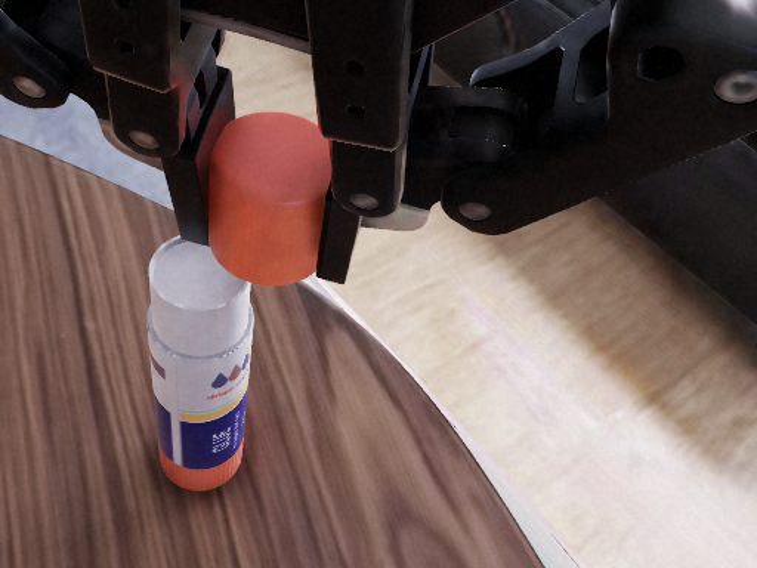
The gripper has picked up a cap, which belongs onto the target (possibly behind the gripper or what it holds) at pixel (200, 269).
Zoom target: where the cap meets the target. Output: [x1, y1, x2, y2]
[0, 10, 440, 450]
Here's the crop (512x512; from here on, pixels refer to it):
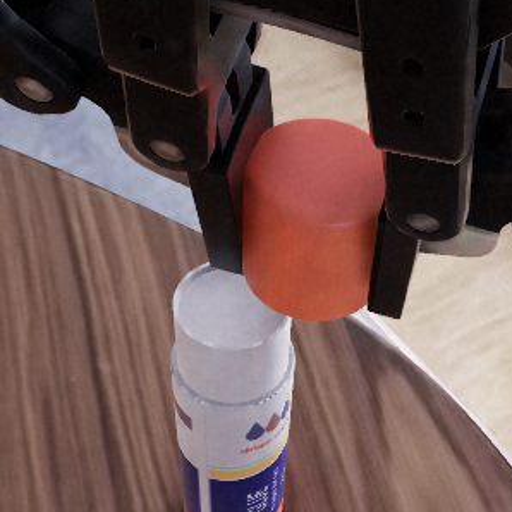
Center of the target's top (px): x=233, y=302
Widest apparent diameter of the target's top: 119 px
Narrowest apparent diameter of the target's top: 91 px
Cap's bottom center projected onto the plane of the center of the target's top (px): x=309, y=320
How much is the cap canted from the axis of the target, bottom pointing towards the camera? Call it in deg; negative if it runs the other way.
0
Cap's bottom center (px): x=314, y=265
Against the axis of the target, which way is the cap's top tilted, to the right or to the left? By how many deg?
Left, 1°
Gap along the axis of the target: 17.0 mm
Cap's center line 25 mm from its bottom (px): x=322, y=169
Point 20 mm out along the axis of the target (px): x=232, y=235
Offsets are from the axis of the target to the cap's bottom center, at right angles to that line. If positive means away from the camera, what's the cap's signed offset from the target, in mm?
-3.6 mm
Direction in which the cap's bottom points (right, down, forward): [-0.16, 0.61, 0.78]
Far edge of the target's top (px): x=236, y=258
